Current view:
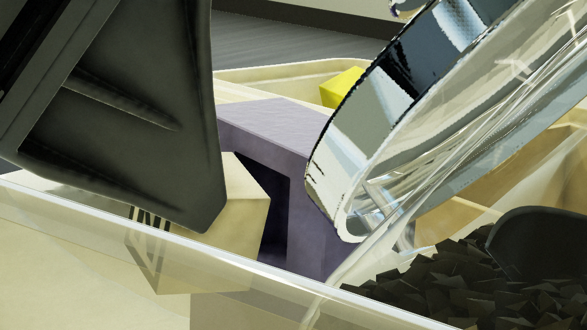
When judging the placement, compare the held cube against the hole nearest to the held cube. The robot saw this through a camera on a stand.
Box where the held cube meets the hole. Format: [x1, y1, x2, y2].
[130, 50, 410, 330]
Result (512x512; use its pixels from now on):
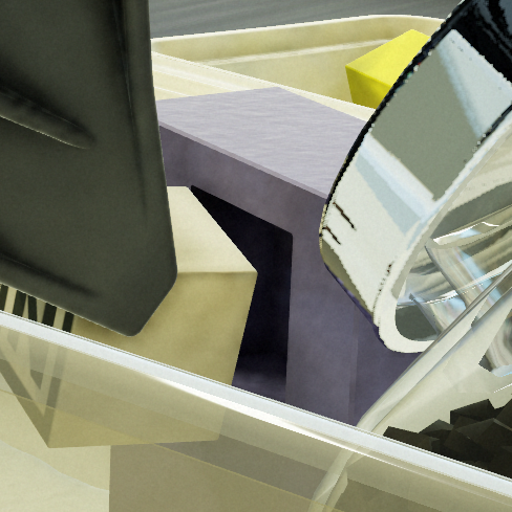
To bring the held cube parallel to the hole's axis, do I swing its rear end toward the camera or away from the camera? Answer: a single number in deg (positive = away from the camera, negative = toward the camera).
-5.0
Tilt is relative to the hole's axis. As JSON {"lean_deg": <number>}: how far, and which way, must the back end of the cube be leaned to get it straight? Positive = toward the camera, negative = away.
{"lean_deg": 5.0}
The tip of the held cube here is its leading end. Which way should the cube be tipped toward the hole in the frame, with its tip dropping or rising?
rising
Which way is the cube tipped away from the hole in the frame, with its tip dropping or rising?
dropping
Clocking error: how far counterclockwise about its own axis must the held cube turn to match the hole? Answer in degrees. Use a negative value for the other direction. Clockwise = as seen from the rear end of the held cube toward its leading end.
12.2
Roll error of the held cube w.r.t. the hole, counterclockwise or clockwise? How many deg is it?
12.2° clockwise
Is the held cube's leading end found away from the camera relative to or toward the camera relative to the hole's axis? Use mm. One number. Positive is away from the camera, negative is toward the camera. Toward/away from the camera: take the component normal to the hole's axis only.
2.2
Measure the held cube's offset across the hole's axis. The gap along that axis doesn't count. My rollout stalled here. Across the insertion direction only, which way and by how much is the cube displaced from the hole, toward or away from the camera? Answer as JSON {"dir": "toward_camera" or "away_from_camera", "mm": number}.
{"dir": "away_from_camera", "mm": 2.2}
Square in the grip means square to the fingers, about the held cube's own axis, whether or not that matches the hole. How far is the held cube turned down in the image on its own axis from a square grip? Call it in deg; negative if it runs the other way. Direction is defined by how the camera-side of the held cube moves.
1.2
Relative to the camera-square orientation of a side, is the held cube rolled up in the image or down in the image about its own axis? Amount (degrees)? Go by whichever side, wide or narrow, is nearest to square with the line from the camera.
29.9° down
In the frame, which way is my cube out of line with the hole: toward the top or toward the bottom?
bottom
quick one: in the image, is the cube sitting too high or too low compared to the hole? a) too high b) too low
b
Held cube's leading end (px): (203, 312)
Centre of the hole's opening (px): (236, 302)
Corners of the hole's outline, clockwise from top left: (190, 184), (293, 232), (283, 424), (183, 367)
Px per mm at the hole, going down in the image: 6.2
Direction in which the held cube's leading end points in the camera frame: [0.88, 0.00, 0.47]
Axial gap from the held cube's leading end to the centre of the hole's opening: 5.0 mm
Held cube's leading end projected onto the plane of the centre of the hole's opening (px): (230, 307)
